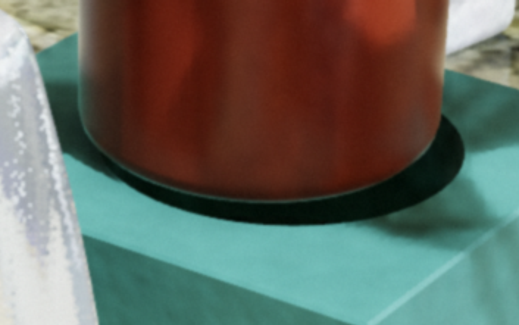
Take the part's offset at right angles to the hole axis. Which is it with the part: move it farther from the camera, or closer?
Move it closer to the camera, 4.0 mm.
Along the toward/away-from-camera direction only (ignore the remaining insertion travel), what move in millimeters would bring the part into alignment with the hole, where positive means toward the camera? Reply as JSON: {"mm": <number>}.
{"mm": 4.0}
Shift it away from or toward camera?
Toward
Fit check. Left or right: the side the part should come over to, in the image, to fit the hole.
Right
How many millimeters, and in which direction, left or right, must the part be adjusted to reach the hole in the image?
4.6 mm, right
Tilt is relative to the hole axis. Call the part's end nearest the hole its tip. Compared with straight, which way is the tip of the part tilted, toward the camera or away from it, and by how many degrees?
Away from the camera, 2°
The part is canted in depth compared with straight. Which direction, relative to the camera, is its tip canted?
Away from the camera
